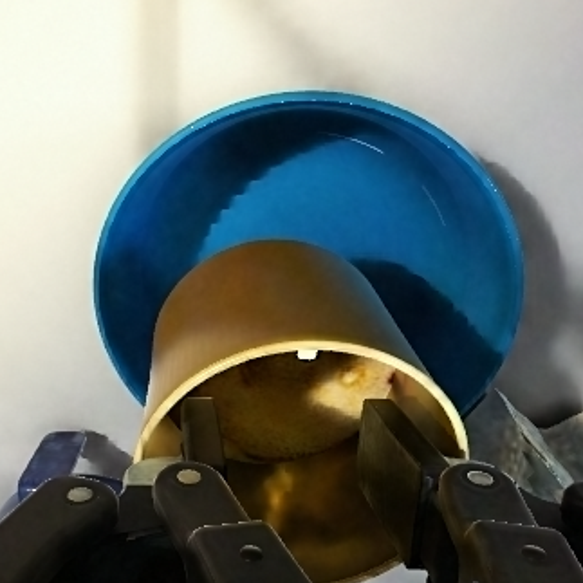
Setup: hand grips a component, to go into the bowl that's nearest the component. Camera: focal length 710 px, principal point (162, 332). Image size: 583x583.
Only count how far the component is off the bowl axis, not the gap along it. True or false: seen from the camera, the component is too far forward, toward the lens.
False

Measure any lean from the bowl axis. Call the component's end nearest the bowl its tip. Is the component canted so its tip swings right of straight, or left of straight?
Left

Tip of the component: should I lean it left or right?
Right.

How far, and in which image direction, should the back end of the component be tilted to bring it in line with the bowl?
8.7° to the left

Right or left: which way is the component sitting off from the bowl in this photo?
left

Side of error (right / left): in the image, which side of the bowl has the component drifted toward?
Left

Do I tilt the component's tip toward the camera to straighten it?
No.
